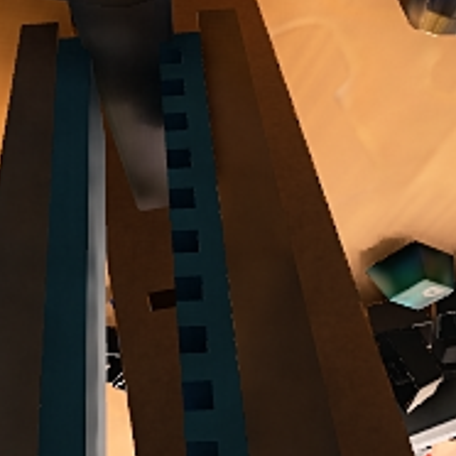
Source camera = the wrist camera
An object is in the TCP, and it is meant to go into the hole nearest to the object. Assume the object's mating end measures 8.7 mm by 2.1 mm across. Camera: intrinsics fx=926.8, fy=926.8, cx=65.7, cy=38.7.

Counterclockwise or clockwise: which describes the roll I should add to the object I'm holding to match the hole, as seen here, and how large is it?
Counterclockwise, 7°.

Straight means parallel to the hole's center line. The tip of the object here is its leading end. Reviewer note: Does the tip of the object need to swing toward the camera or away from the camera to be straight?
The tip needs to swing 4° toward the camera.

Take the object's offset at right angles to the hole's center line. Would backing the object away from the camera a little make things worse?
Yes

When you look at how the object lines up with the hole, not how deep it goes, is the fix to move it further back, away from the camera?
No

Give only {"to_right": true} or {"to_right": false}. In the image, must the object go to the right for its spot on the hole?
{"to_right": true}

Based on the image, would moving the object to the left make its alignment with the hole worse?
Yes
